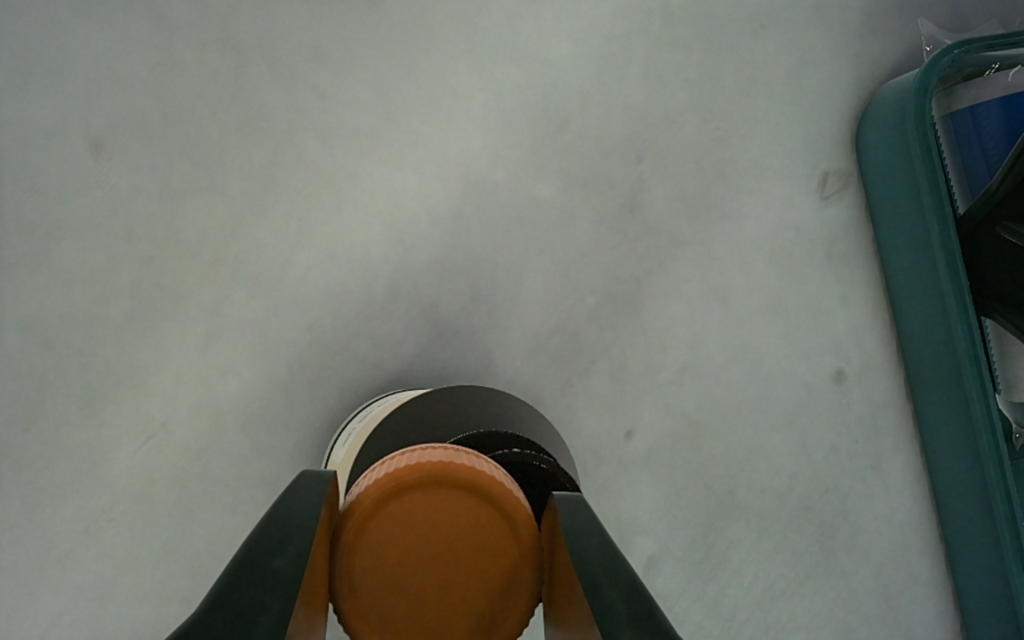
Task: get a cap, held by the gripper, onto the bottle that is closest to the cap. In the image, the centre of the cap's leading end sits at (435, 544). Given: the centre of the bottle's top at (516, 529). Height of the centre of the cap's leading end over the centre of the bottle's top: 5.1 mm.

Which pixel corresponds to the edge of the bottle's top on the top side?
(516, 449)

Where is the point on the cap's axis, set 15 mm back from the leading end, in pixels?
(436, 568)

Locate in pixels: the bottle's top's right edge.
(591, 527)

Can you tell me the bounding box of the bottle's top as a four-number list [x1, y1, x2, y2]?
[439, 450, 590, 609]

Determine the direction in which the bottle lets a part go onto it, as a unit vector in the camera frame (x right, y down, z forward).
[-0.26, 0.08, 0.96]

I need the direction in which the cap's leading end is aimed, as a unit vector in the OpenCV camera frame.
[-0.08, 0.01, 1.00]

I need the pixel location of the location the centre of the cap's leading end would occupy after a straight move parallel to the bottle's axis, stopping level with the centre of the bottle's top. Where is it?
(429, 540)

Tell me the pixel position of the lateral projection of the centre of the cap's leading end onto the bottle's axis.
(525, 533)

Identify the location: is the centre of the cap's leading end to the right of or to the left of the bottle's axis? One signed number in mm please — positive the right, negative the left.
-13.4

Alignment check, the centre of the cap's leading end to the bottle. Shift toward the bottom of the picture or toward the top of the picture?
up

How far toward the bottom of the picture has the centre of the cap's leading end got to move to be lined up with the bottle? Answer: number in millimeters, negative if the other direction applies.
-1.1

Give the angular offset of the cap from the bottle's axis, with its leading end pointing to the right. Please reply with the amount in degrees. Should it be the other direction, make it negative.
10

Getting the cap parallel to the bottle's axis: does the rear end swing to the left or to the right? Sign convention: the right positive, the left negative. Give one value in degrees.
10

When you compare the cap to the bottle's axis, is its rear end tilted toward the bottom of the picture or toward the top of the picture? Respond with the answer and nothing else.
down

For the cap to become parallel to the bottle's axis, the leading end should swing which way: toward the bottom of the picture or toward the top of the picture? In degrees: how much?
down, 4 degrees
